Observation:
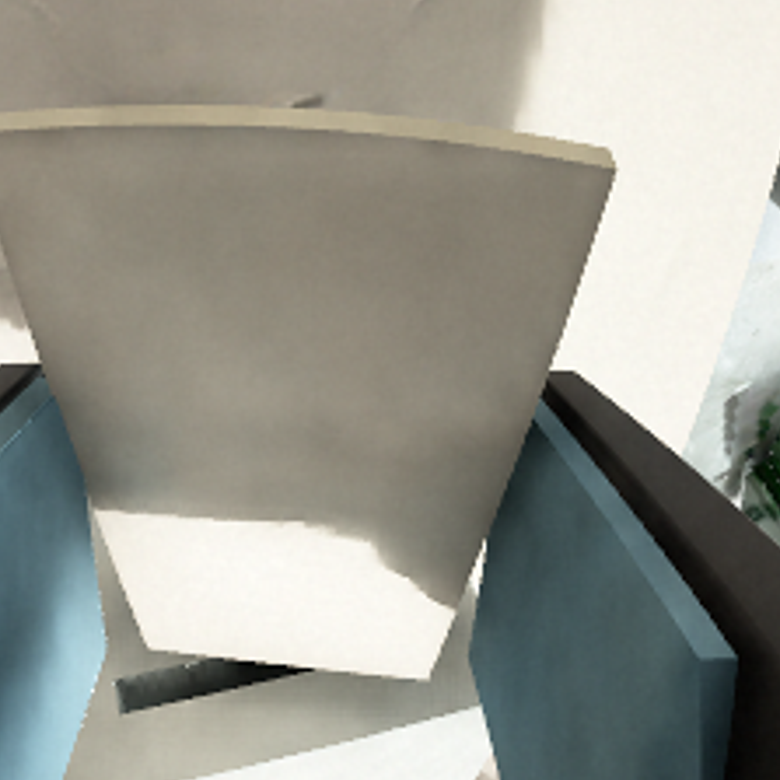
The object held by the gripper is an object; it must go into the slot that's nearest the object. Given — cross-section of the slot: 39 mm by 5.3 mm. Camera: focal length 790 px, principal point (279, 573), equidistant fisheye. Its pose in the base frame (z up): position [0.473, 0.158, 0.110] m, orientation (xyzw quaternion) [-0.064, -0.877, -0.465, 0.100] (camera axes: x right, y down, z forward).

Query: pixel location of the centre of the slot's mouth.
(259, 664)

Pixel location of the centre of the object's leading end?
(287, 656)

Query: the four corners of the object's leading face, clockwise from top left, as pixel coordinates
(151, 632), (427, 663), (427, 680), (147, 648)

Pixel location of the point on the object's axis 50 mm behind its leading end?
(284, 386)

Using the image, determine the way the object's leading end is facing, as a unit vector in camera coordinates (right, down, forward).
[0.01, 0.48, 0.88]

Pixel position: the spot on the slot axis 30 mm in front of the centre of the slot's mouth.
(246, 527)

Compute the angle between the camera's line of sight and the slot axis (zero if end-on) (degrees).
27.6 degrees

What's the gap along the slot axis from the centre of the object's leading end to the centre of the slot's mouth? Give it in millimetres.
4 mm

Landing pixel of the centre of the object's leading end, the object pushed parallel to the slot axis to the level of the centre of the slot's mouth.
(287, 672)

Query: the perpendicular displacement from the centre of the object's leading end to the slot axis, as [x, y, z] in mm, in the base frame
[3.4, 0.0, -2.1]

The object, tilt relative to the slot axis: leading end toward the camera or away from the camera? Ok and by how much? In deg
away, 5.2 degrees

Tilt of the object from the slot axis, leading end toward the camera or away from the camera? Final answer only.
away

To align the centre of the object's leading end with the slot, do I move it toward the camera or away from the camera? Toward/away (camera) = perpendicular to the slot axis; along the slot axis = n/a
away

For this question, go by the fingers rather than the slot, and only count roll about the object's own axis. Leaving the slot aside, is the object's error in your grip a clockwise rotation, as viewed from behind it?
Yes

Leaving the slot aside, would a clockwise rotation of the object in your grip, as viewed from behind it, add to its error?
Yes

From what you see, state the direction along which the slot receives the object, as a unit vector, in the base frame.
[0.00, 1.00, 0.00]

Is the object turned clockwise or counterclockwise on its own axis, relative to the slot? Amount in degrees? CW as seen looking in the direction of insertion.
clockwise, 21.9 degrees

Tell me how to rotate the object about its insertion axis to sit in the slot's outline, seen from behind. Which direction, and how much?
Counterclockwise, 21.9 degrees

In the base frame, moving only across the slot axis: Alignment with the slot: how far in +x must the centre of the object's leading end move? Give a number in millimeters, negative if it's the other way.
3
